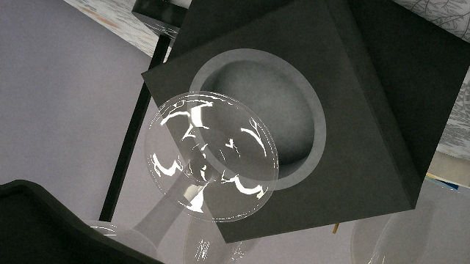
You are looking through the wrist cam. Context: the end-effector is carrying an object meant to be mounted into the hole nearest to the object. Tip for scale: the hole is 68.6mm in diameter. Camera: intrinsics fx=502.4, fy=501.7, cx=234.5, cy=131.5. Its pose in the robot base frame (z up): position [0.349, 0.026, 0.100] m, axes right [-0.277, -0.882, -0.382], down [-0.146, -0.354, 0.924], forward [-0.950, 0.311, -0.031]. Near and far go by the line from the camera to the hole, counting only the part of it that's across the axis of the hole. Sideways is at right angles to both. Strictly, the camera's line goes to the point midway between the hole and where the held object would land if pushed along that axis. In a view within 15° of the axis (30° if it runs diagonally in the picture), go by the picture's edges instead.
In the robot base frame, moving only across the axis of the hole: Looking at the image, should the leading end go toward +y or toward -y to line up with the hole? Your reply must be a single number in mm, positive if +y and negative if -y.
-3
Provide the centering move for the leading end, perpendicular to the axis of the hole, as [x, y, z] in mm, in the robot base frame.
[2.2, -3.4, -3.4]
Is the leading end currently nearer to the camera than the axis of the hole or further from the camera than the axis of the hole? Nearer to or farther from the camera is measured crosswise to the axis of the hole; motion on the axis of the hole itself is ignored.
Further
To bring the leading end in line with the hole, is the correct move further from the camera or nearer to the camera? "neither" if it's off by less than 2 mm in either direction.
Nearer
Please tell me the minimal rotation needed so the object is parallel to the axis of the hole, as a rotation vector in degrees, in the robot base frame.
[-5, -4, 7]
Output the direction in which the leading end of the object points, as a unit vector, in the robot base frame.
[-0.87, 0.15, -0.47]
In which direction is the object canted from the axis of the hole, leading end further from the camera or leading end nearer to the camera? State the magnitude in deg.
8 deg further
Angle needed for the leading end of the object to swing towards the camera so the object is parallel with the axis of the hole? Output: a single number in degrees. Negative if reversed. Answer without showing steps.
8
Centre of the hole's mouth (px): x=252, y=123
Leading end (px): x=209, y=158
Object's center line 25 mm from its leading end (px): x=190, y=182
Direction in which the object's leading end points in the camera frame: [0.29, -0.37, 0.89]
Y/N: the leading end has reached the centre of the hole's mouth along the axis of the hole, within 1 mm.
No
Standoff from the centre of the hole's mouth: 40 mm
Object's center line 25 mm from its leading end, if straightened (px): x=181, y=182
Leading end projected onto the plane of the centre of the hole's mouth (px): x=245, y=127
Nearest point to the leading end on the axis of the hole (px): x=217, y=153
